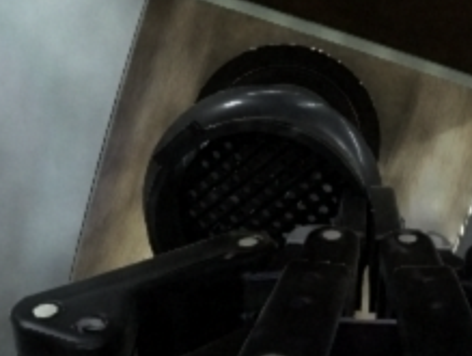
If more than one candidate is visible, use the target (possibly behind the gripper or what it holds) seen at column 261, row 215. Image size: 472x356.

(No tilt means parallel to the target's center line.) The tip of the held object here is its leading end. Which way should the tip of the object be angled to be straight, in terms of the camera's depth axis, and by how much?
Away from the camera, 10°

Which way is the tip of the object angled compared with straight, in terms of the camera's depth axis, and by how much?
Toward the camera, 10°

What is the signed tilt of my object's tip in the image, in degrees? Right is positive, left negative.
9°

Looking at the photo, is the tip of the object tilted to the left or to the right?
To the right.

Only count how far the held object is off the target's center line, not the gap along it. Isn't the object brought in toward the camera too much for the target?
Yes

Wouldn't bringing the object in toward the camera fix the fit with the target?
No

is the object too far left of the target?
no

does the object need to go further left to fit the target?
yes

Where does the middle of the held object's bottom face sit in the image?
(268, 210)

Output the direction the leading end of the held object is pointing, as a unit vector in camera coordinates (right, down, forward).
[0.35, -0.27, 0.90]

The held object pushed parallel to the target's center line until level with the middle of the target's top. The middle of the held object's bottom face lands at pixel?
(271, 199)
